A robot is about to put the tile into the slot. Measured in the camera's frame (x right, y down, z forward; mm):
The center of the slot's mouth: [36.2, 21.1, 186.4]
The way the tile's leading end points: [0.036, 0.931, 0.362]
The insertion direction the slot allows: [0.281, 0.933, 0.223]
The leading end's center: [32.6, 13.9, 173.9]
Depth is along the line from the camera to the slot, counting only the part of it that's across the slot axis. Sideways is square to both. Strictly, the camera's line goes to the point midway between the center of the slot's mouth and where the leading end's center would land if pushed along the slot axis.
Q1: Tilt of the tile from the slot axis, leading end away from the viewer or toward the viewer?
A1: Away

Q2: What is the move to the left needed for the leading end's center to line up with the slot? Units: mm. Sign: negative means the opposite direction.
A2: 0.3

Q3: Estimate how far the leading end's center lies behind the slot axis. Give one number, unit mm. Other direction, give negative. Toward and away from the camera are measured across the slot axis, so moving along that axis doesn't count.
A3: -10.5

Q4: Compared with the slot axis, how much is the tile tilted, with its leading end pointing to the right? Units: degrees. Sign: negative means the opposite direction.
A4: -14.8
